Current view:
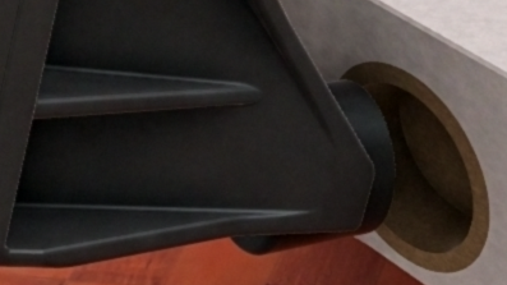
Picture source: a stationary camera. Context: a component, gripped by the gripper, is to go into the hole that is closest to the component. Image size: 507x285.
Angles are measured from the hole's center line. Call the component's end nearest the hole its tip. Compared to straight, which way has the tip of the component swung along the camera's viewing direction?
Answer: Toward the camera
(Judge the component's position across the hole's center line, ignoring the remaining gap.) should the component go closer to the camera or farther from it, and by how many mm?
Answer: closer to the camera, 3.9 mm
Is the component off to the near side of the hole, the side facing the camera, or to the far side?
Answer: far
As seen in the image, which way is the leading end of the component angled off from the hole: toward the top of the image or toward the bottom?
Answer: bottom
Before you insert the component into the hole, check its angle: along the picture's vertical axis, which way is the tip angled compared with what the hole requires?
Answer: Down
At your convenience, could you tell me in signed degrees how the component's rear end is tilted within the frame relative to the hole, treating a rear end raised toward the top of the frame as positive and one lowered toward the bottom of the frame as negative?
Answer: +16.3°
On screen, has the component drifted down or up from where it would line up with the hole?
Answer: Up
